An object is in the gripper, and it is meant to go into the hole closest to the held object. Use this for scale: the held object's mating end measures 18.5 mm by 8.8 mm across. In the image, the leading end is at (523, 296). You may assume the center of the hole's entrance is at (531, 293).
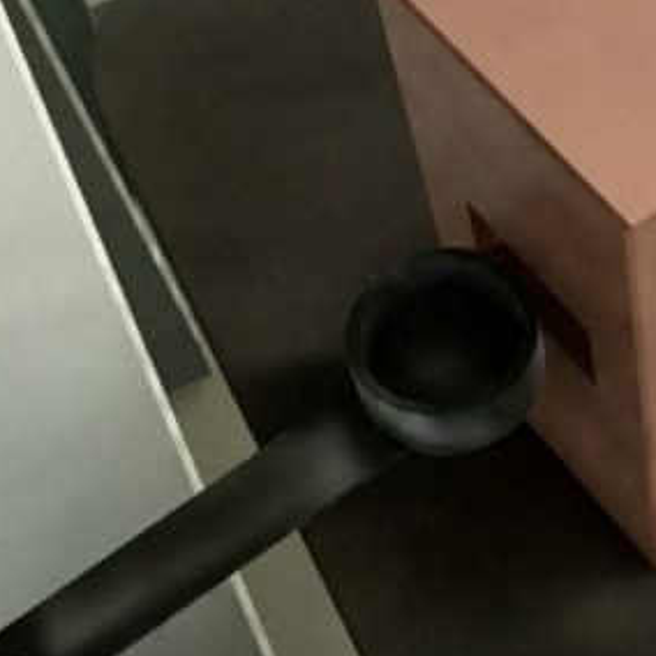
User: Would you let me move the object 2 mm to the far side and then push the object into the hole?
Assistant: No. Twist the object 3° counterclockwise, as seen from its tail end. Then make that move, and slide it straight in.
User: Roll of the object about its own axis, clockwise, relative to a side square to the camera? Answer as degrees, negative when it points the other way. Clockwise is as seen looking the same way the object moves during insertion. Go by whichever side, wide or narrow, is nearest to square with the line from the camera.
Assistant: -27
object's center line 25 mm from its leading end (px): (318, 442)
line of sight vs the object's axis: 75°
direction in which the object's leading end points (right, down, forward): [0.79, -0.58, 0.17]
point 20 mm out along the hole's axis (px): (368, 406)
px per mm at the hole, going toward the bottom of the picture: 10.0
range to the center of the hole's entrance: 18.0 cm
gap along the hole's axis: 1 mm
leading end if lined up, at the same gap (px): (520, 300)
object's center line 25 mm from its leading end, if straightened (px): (316, 439)
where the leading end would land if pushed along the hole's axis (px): (533, 289)
